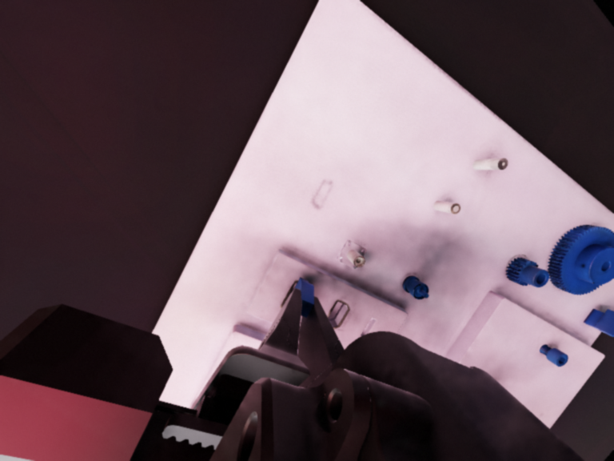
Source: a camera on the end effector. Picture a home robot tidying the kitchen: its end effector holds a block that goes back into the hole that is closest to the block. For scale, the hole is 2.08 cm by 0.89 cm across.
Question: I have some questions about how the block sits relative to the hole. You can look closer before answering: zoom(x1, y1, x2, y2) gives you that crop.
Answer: zoom(260, 240, 360, 340)
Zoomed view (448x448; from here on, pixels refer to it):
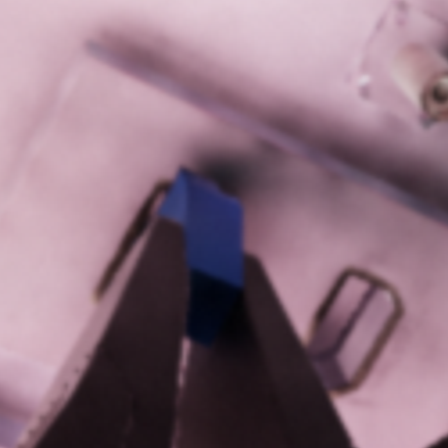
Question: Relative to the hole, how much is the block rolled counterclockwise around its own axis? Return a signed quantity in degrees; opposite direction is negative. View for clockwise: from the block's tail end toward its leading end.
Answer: 1
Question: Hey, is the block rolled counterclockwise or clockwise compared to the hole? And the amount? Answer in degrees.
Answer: counterclockwise, 1°
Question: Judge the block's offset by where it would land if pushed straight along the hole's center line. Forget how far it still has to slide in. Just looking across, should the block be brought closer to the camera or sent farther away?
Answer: farther away
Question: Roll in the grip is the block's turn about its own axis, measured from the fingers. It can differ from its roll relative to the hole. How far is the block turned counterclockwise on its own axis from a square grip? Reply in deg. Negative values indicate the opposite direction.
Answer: 0
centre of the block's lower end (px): (171, 223)
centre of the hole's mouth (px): (156, 252)
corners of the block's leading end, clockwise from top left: (180, 166), (216, 181), (163, 280), (127, 265)
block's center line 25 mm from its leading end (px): (197, 302)
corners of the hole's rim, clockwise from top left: (163, 186), (211, 208), (149, 316), (101, 296)
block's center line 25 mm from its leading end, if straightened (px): (196, 304)
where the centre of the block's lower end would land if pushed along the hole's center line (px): (171, 221)
